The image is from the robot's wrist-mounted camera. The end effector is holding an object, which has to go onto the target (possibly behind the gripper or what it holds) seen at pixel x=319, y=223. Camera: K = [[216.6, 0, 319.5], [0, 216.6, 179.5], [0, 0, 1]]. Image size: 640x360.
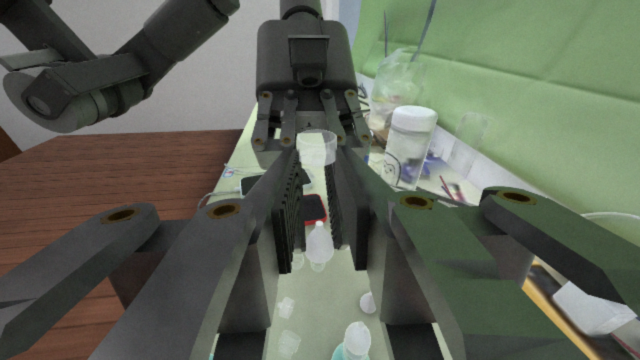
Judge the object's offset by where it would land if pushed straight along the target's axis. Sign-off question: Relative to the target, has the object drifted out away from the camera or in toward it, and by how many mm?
Out away from the camera, 3.7 mm
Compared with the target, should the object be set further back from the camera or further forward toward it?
Further forward
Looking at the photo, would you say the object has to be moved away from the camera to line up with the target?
No
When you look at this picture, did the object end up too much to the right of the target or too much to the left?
left
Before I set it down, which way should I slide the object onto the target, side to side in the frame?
Right
